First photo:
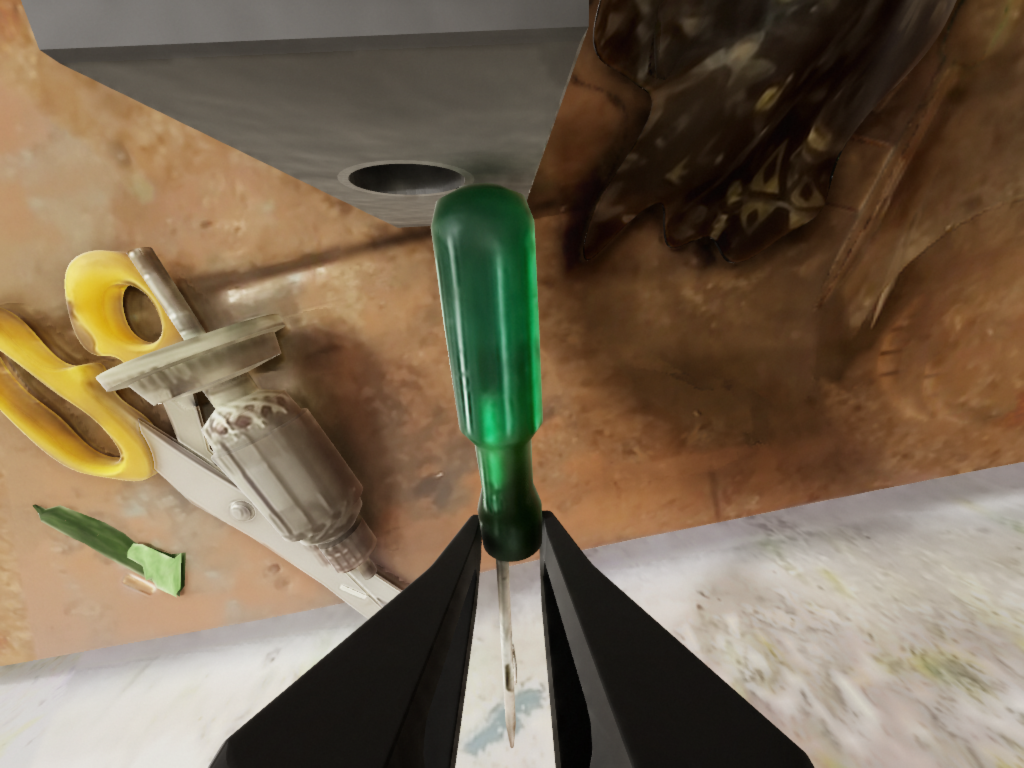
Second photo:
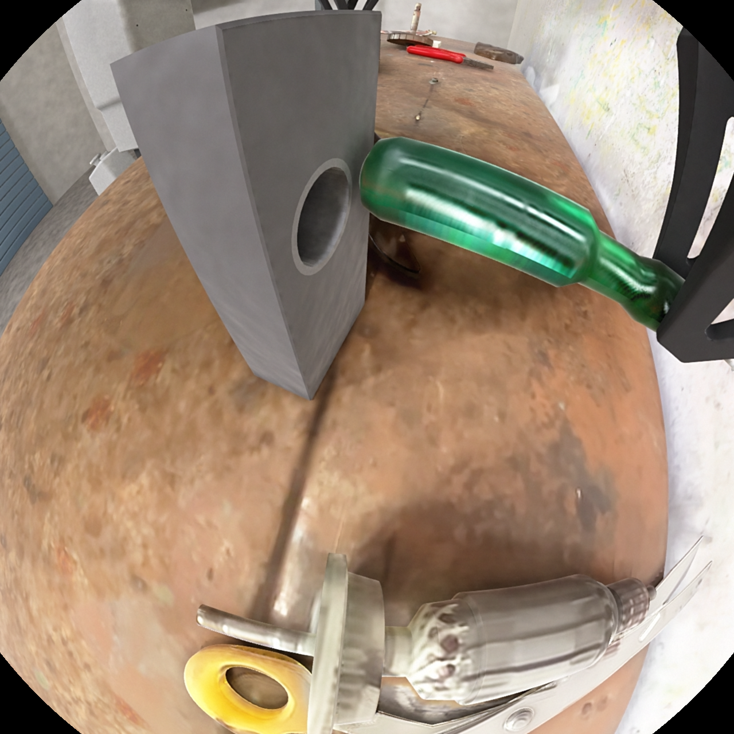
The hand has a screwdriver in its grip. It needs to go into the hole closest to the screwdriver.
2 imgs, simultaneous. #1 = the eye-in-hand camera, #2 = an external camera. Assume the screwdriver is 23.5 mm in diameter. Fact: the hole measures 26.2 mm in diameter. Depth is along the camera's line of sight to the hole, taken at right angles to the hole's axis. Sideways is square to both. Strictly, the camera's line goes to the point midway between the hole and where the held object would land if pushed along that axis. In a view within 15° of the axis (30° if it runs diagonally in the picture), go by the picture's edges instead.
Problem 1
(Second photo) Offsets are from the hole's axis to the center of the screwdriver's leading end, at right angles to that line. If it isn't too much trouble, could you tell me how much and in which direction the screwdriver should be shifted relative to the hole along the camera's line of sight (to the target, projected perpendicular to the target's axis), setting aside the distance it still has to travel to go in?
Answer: 10.1 mm toward the camera
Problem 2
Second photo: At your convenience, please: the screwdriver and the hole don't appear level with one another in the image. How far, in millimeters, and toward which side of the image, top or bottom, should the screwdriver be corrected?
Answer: Toward the bottom, 14.5 mm
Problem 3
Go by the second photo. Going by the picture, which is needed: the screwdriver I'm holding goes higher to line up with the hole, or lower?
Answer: lower
